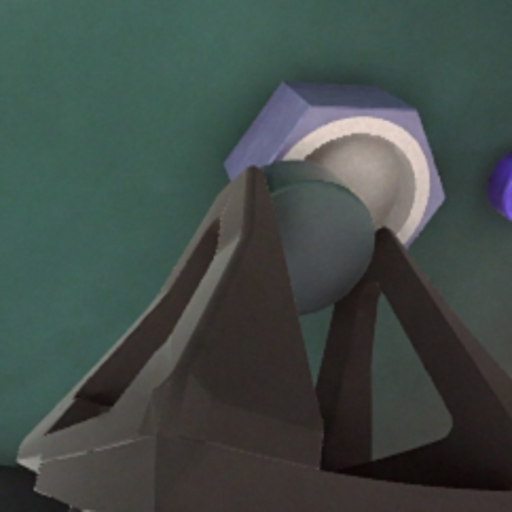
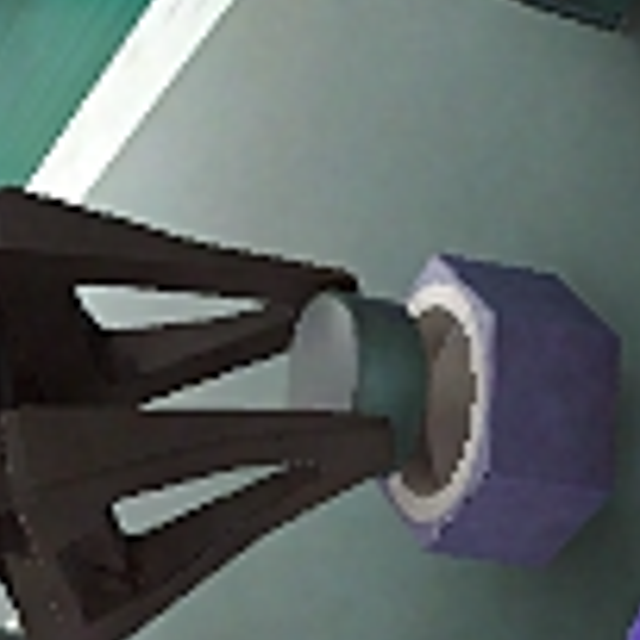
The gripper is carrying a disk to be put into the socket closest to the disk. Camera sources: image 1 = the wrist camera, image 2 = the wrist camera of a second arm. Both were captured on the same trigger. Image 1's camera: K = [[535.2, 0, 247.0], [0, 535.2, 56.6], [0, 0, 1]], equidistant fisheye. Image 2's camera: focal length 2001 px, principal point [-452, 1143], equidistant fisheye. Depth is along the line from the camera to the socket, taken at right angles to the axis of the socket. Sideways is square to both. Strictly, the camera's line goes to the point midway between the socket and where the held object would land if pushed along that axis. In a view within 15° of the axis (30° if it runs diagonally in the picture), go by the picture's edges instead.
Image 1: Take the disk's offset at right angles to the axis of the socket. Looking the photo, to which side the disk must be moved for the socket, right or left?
Right
